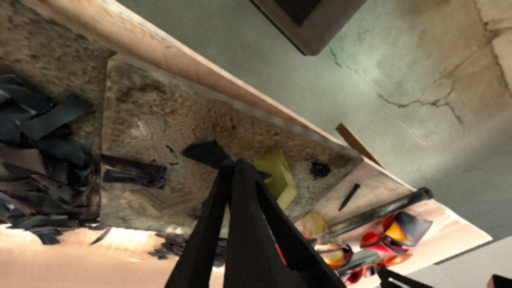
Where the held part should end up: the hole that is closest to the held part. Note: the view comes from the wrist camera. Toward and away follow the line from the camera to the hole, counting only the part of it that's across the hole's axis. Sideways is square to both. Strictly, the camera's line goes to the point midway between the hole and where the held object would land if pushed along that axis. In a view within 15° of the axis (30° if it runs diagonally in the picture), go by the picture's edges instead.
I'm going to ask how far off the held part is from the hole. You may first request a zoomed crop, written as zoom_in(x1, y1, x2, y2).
zoom_in(150, 80, 280, 210)
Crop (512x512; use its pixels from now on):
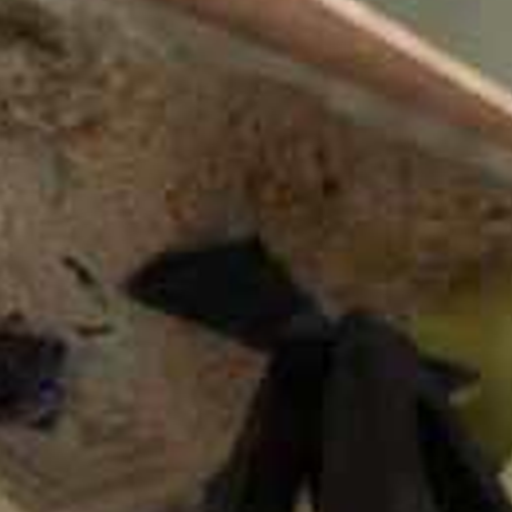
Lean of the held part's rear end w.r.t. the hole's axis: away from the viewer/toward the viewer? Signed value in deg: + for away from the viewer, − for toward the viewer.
17
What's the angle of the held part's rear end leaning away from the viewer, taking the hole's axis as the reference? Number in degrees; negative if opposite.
17
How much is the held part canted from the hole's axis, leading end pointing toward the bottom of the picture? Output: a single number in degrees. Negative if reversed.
1
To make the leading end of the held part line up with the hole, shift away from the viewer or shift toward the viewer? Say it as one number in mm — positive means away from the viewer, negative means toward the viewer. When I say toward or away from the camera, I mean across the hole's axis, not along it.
0
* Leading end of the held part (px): [439, 398]
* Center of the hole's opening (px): [447, 402]
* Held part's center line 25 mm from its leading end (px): [354, 352]
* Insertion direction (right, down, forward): [0.34, 0.33, 0.88]
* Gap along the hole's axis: 3 mm
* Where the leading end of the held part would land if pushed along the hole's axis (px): [445, 400]
